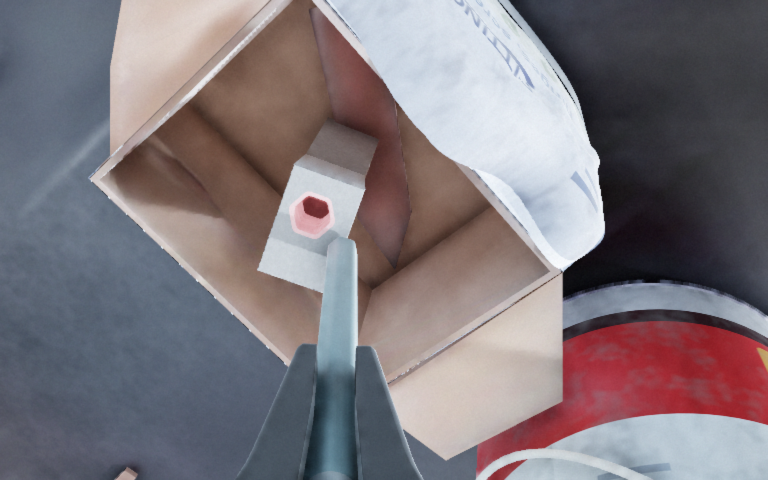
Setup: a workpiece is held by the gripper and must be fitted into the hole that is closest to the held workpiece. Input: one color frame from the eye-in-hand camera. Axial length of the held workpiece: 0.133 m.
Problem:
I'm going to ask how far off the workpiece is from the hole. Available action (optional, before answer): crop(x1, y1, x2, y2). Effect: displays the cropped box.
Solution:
crop(260, 140, 450, 330)
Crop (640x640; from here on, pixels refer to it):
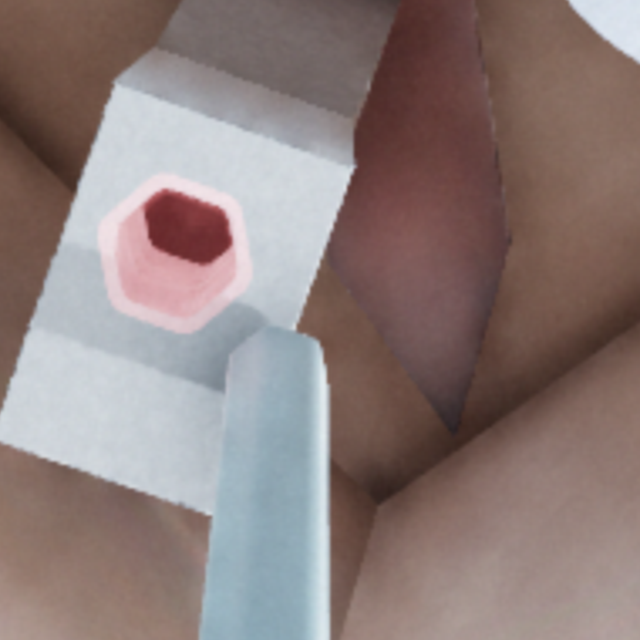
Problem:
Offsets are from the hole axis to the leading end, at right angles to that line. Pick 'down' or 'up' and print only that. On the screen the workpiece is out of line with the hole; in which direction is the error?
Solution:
down
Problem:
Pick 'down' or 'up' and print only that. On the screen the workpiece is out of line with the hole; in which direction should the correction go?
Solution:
up
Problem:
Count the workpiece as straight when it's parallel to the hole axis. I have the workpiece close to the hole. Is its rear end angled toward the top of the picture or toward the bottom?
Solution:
Bottom
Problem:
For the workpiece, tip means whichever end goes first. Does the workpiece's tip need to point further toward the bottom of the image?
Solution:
Yes
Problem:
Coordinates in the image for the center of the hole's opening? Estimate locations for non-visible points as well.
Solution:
(175, 253)
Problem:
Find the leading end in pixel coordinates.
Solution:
(278, 370)
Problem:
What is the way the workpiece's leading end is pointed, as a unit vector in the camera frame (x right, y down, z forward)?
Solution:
[-0.03, -0.31, 0.95]
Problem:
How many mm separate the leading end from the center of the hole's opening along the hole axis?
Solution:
Hard to tell when looking along the axis: probably 0 to 18 mm. A side view would help.
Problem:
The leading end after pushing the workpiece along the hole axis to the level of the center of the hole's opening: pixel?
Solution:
(278, 366)
